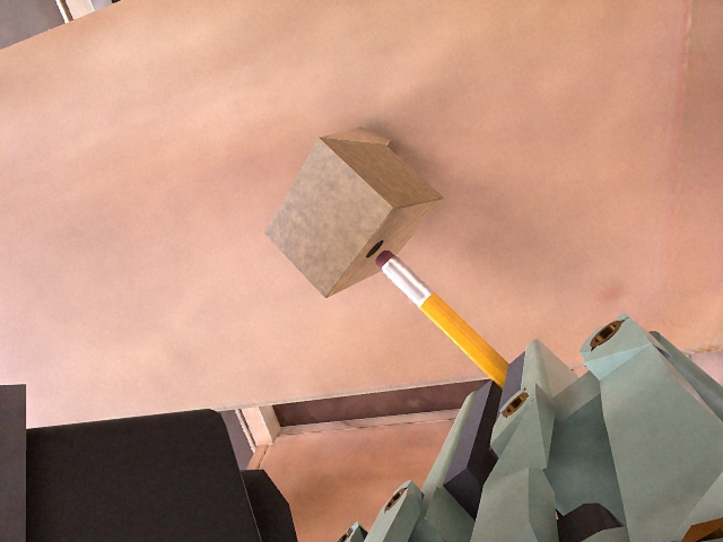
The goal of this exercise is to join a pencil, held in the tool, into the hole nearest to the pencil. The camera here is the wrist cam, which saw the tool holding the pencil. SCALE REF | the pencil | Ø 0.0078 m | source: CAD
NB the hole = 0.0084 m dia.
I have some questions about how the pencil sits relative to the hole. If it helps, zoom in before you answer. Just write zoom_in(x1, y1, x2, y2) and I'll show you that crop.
zoom_in(320, 210, 440, 330)
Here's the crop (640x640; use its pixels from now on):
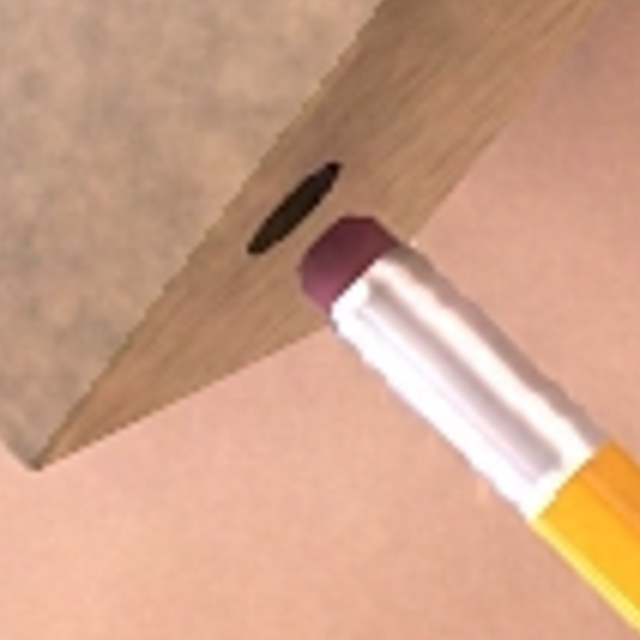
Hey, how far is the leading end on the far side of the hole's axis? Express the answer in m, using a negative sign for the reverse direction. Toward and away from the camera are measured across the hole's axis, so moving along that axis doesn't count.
0.0017
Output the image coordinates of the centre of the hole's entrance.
[294, 209]
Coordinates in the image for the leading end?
[324, 241]
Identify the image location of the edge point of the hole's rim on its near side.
[284, 198]
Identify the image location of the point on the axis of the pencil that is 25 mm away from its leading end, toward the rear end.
[605, 514]
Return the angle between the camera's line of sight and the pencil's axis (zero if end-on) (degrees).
78°
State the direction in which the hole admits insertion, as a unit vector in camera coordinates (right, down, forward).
[-0.69, -0.70, 0.21]
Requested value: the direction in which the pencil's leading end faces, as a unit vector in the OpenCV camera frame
[-0.69, -0.69, 0.21]
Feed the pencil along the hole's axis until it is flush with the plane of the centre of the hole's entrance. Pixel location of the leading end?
[297, 215]
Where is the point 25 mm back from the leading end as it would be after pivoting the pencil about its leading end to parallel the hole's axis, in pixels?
[603, 517]
